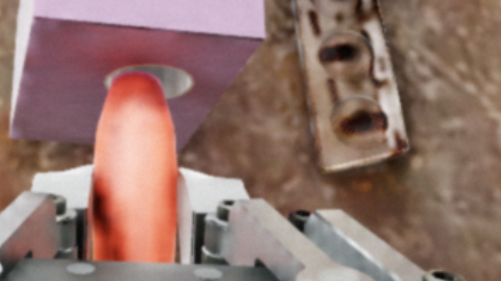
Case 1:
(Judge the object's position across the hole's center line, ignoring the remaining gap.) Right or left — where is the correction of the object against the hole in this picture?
Right
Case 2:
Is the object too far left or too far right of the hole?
left
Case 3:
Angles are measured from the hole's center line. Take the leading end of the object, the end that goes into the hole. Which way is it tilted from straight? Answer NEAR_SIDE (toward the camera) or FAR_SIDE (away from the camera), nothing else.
FAR_SIDE
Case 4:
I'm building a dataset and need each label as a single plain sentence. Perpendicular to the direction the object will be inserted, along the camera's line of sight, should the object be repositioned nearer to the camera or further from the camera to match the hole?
It should be repositioned further from the camera.
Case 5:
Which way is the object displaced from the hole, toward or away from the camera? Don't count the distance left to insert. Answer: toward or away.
toward
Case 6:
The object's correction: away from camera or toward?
Away from the camera.
